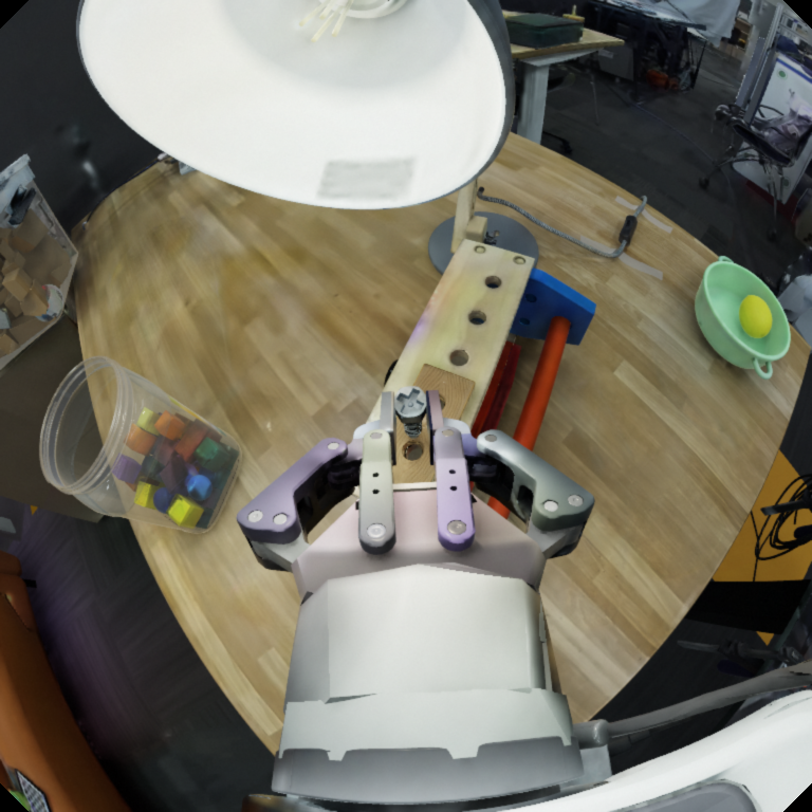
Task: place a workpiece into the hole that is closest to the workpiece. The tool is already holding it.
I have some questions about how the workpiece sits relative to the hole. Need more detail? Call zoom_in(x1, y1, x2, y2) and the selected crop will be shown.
zoom_in(360, 380, 470, 490)
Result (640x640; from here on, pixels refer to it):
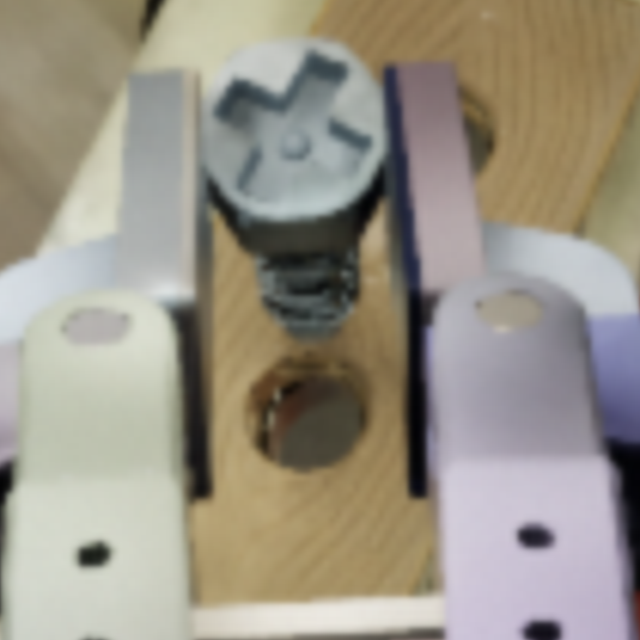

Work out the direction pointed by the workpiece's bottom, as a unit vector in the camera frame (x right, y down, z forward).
[0.06, 0.40, 0.92]

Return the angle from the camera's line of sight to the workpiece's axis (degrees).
19

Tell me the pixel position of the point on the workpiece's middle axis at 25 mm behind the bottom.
[304, 229]

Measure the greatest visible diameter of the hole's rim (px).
119

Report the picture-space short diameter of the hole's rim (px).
114

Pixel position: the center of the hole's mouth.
[305, 413]

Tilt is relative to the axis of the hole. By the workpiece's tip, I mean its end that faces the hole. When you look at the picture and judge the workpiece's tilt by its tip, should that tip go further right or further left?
The tip should go further right.

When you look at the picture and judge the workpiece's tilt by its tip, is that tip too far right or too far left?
The tip is too far left.

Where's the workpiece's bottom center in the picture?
[312, 310]

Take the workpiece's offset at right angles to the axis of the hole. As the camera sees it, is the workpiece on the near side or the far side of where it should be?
the far side

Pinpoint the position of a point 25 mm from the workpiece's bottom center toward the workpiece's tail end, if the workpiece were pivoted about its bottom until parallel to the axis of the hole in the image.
[288, 233]

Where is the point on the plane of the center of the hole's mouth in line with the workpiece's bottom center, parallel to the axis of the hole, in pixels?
[315, 319]

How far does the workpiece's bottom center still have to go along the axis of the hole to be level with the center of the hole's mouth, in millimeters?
3.1 mm

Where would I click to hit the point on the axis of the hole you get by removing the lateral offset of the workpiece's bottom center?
[302, 406]
